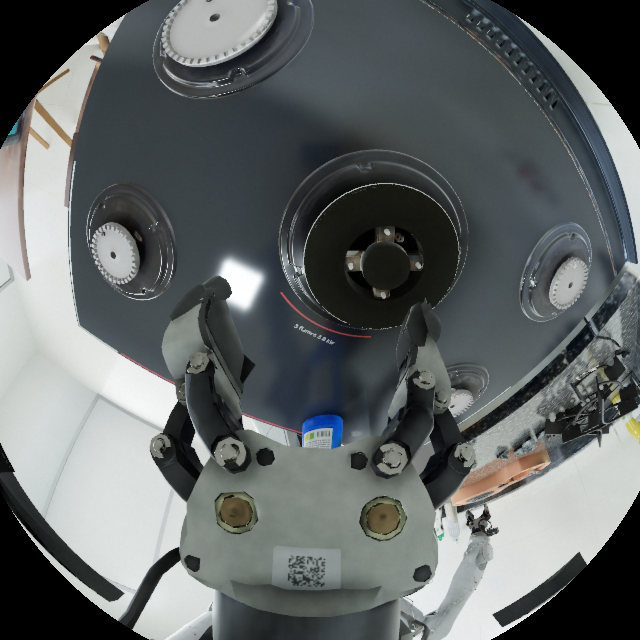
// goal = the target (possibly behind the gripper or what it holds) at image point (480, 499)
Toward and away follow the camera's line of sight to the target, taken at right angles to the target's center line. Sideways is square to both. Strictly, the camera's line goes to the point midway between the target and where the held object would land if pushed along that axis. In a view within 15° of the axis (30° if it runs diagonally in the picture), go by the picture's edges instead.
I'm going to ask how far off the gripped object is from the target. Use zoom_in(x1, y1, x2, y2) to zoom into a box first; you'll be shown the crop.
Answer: zoom_in(430, 460, 530, 560)
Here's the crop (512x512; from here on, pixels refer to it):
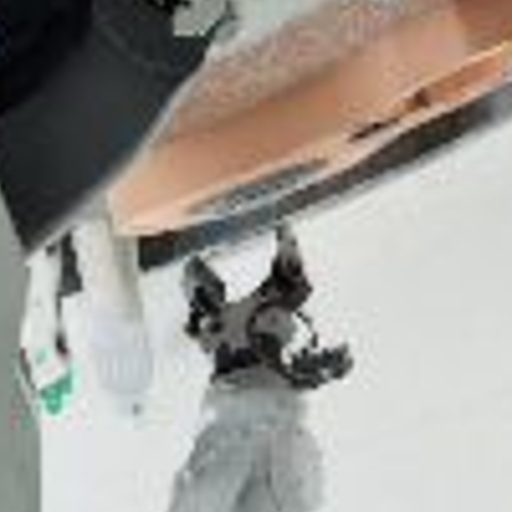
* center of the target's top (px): (257, 204)
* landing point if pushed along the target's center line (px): (238, 210)
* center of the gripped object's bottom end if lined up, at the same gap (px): (264, 236)
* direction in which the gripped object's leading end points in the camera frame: [0.03, -0.52, 0.85]
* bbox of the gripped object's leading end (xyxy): [203, 224, 286, 259]
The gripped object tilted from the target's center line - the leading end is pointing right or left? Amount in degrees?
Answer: left, 3 deg
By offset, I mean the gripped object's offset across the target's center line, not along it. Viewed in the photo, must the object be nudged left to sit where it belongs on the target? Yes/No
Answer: No
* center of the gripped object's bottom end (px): (245, 242)
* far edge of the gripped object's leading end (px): (247, 248)
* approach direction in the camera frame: [0.03, -0.60, 0.80]
